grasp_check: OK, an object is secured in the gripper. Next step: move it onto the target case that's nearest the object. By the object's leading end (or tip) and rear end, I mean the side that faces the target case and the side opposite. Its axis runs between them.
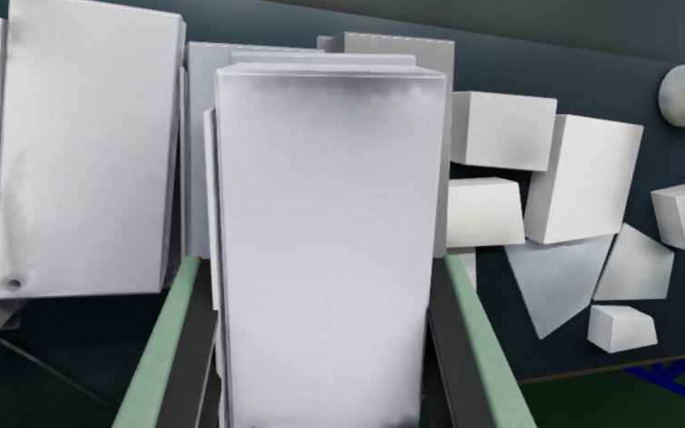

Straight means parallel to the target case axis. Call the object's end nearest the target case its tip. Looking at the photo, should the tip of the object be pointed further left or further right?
It should be pointed further left.
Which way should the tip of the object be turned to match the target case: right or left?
Left
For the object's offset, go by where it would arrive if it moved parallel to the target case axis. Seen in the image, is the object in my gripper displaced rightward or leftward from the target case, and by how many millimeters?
Rightward, 16.8 mm
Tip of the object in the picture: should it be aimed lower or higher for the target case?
lower
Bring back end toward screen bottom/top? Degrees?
Toward screen top, 9°
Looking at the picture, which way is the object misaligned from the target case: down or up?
Down
